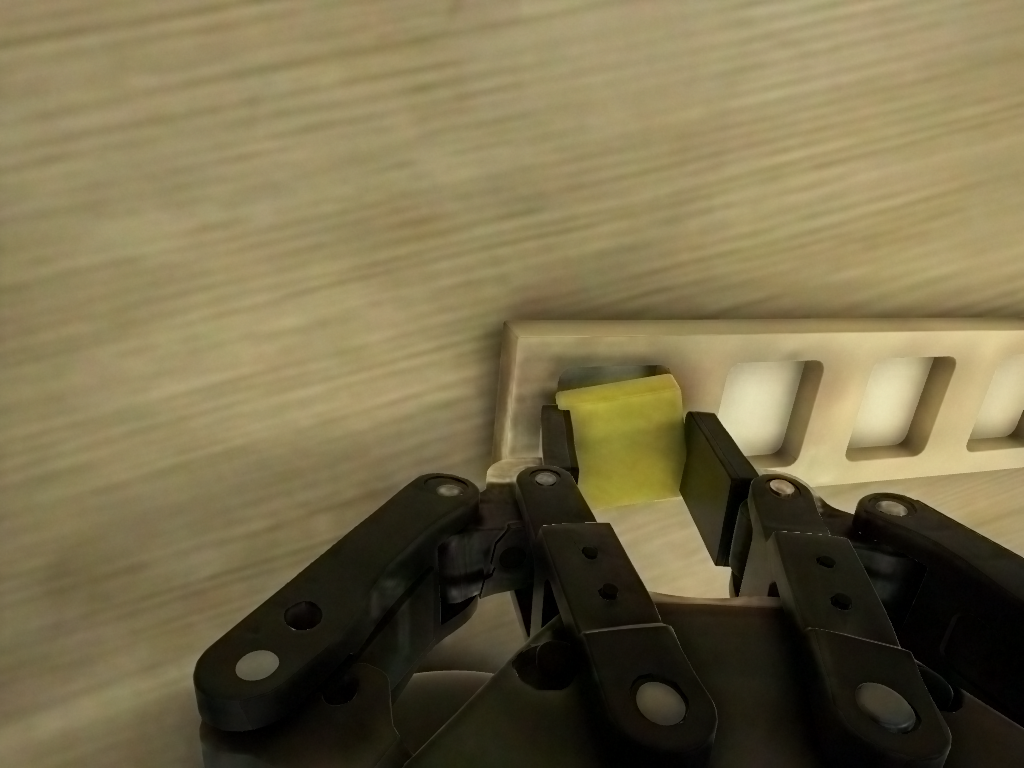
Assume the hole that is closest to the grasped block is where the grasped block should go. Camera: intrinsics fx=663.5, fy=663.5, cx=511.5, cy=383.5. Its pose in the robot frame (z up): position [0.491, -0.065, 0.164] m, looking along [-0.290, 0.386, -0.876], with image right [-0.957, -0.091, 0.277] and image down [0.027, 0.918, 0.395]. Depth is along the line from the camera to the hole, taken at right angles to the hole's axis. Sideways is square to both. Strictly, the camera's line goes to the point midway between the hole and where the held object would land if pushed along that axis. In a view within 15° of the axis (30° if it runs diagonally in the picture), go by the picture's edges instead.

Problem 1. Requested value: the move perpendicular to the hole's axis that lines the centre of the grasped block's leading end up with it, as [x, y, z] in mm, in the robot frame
[-0.4, 1.6, 0.0]
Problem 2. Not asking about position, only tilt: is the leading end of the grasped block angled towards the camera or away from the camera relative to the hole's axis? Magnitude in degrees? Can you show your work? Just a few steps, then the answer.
Leading end at (619, 434)
10 mm back along its center line: (625, 452)
If it were straight, that would be at (636, 452)
The difference has a component of 6.3 px towards the camera
At about 3.09 px/mm, that's 6.3 / 3.09 = 2.0 mm
Its rear end leans asin(2.0 / 10) = 12° that way, so its leading end points away from the camera
Answer: away, 12 degrees
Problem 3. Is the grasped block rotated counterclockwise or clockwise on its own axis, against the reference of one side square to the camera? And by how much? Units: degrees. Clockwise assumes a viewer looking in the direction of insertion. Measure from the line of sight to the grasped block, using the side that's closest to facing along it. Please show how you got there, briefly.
Across its leading end, its midline runs from (563, 443) to (677, 425)
Square to the camera, that would run from (565, 451) to (675, 417)
So it's rolled about 9° clockwise
Answer: clockwise, 9 degrees
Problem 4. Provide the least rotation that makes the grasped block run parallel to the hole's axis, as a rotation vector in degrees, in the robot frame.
[0, -16, 0]
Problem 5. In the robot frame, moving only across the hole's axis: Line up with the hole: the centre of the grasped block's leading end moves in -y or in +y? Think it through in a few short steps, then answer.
Move right ≈ -0.8 mm, along [-0.71, -0.71, 0.00]
Move away from the camera ≈ 1.4 mm, along [-0.71, 0.71, 0.00]
y: -0.8 × -0.71 + 1.4 × 0.71 = 1.6 mm
Answer: +y
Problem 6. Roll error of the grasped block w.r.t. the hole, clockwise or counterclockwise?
counterclockwise
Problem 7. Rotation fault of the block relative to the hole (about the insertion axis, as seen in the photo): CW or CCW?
CCW
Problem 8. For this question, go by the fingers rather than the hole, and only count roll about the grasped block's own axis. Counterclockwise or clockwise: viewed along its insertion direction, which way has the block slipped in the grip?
It has slipped counterclockwise in the grip.
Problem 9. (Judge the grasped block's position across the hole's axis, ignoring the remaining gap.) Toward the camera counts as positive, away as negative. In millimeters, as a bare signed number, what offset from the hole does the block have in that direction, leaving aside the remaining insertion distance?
1.4
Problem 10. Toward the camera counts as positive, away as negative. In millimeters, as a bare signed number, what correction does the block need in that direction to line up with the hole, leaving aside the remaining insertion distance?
-1.4
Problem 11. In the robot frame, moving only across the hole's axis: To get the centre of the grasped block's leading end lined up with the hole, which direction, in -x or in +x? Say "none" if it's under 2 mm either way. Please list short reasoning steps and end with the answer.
Move right ≈ -0.8 mm, along [-0.71, -0.71, 0.00]
Move away from the camera ≈ 1.4 mm, along [-0.71, 0.71, 0.00]
x: -0.8 × -0.71 + 1.4 × -0.71 = -0.4 mm
Answer: none
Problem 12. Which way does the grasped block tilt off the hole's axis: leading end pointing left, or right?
right
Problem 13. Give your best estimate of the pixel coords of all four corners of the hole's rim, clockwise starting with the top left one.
(560, 367), (674, 364), (651, 478), (544, 486)
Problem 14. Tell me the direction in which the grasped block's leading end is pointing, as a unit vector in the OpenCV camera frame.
[0.00, -0.38, 0.92]
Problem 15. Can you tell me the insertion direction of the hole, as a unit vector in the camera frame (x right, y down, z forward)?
[-0.28, -0.40, 0.88]
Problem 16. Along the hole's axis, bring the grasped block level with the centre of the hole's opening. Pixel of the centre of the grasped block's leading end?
(608, 421)
